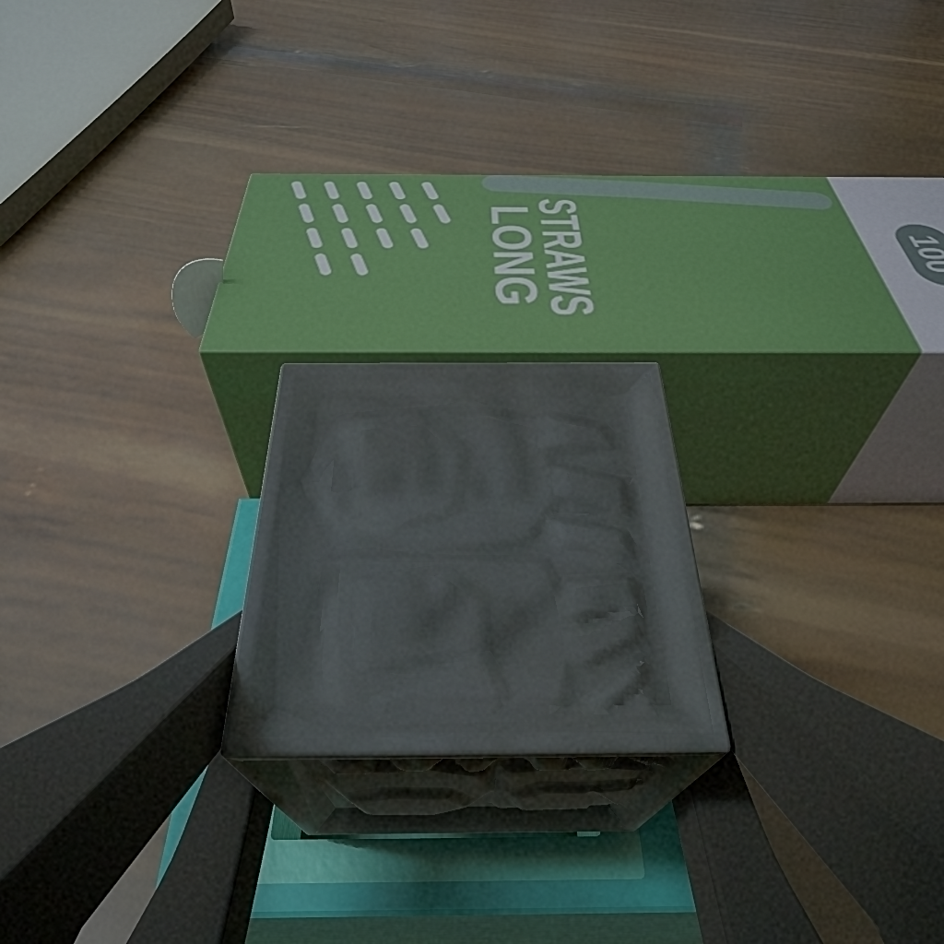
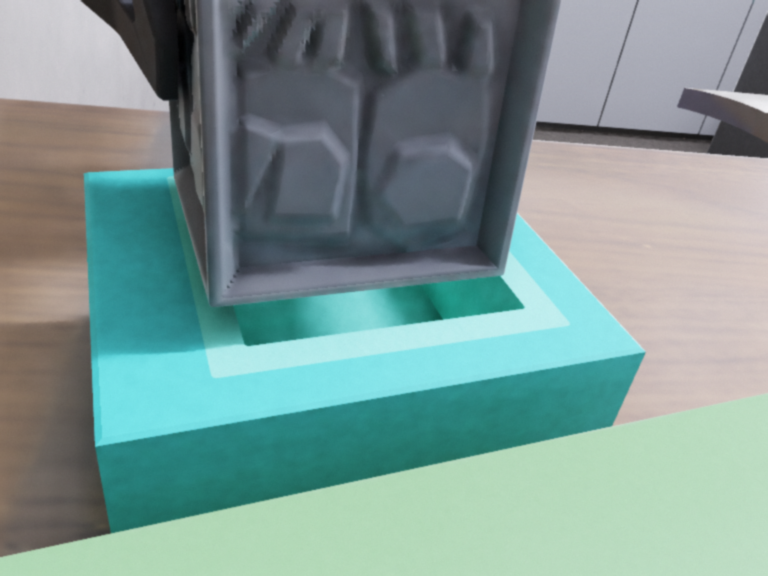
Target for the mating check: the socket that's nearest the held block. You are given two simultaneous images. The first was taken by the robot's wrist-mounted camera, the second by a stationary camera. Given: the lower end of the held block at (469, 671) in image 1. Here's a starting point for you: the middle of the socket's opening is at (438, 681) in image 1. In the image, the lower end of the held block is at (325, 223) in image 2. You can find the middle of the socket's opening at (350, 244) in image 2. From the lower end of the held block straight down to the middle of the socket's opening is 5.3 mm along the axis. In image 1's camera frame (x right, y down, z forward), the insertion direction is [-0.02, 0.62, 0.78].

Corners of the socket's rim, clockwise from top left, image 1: (308, 557), (570, 556), (600, 836), (270, 840)
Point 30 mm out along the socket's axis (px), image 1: (434, 601)
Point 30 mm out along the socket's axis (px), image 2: (366, 107)
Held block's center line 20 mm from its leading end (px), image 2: (330, 127)
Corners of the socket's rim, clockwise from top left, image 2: (199, 188), (421, 175), (526, 308), (245, 346)
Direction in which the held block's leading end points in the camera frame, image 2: [-0.09, 0.85, 0.51]
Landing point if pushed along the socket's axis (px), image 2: (323, 245)
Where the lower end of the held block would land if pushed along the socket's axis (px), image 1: (469, 683)
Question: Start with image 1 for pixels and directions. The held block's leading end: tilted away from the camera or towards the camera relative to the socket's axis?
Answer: Away
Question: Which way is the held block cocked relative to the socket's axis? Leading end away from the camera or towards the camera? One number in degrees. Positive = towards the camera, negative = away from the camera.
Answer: -6
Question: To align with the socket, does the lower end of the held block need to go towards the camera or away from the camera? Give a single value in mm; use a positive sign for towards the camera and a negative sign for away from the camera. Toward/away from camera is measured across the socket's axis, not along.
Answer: 0
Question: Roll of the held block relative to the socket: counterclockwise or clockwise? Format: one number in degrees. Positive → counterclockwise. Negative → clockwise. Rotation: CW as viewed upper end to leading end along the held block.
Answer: 0
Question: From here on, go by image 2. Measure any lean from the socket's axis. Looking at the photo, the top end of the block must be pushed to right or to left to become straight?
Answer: right
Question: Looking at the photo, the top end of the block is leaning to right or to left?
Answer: left
